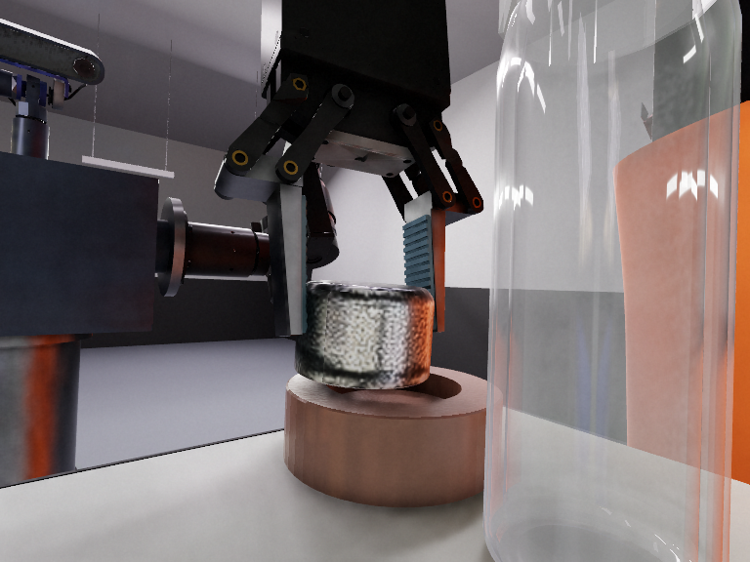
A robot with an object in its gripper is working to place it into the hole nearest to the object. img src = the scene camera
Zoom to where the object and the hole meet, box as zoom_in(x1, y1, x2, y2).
zoom_in(260, 200, 610, 550)
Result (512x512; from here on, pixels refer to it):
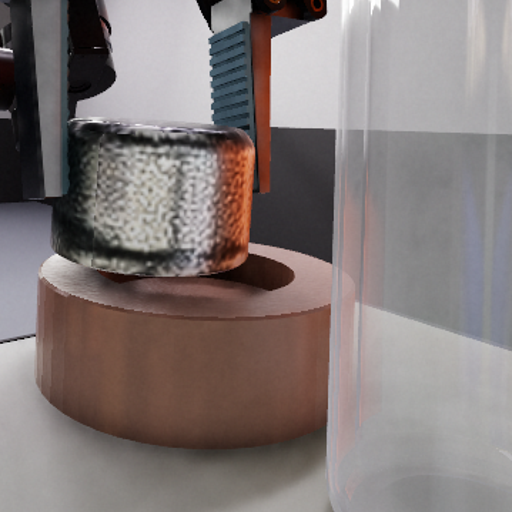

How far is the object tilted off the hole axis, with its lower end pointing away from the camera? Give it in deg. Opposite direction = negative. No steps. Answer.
2

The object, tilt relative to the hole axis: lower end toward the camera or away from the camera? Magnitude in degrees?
Away, 2 deg

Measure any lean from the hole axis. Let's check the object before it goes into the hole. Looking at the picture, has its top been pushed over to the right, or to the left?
Right

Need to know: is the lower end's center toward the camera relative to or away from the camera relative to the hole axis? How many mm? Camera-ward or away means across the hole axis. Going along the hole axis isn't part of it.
Toward, 1.6 mm

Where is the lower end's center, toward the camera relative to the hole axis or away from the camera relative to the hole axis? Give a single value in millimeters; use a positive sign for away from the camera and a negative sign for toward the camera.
-1.6
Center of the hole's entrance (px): [194, 266]
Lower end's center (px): [149, 247]
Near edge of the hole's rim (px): [198, 296]
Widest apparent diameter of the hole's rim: 199 px
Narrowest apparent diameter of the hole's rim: 49 px
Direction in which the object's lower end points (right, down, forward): [-0.07, 1.00, 0.03]
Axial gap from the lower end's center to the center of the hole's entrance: 6.2 mm
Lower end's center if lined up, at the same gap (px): [195, 248]
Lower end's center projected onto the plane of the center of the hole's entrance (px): [148, 266]
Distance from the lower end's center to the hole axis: 15.2 mm
